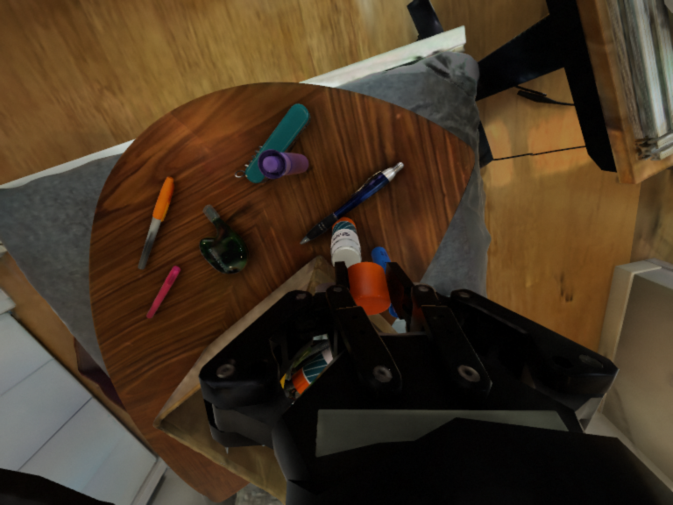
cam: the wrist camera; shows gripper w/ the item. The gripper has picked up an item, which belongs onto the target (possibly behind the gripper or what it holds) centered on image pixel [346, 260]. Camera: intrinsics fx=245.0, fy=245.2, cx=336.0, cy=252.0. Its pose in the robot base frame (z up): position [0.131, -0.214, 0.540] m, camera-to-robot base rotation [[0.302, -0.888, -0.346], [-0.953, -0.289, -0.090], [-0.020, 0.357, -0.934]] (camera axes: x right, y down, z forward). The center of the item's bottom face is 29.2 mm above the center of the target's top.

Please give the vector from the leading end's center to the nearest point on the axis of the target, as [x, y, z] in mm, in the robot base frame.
[-6.2, 10.1, 0.0]
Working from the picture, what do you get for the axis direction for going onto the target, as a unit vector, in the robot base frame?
[0.00, 0.00, -1.00]
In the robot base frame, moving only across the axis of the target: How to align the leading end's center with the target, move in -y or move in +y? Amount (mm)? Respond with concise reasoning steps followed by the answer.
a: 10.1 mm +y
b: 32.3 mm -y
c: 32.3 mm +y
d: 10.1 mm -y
Move right ≈ -11.8 mm, along [0.43, -0.90, 0.00]
Move away from the camera ≈ 1.3 mm, along [-0.90, -0.43, 0.00]
y: -11.8 × -0.9 + 1.3 × -0.43 = 10.1 mm
Answer: a
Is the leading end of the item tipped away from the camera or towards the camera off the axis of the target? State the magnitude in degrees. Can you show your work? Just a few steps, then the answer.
Leading end at (364, 273)
20 mm back along its center line: (367, 299)
If it were straight, that would be at (366, 287)
The difference has a component of 13.9 px away from the camera
At about 1.39 px/mm, that's 13.9 / 1.39 = 10.0 mm
Its tail end leans asin(10.0 / 20) = 30° that way, so its leading end points towards the camera
Answer: towards, 30°
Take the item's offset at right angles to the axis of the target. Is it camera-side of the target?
Yes.
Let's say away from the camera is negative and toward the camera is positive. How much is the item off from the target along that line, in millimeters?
+1.3 mm
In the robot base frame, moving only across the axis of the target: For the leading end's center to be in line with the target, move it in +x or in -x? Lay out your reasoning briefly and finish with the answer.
Move right ≈ -11.8 mm, along [0.43, -0.90, 0.00]
Move away from the camera ≈ 1.3 mm, along [-0.90, -0.43, 0.00]
x: -11.8 × 0.43 + 1.3 × -0.9 = -6.2 mm
Answer: -x
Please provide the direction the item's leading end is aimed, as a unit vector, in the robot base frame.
[0.46, 0.20, -0.87]
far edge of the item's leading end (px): (365, 284)
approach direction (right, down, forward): [0.02, -0.36, 0.93]
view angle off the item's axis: 56°
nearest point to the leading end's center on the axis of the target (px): (347, 277)
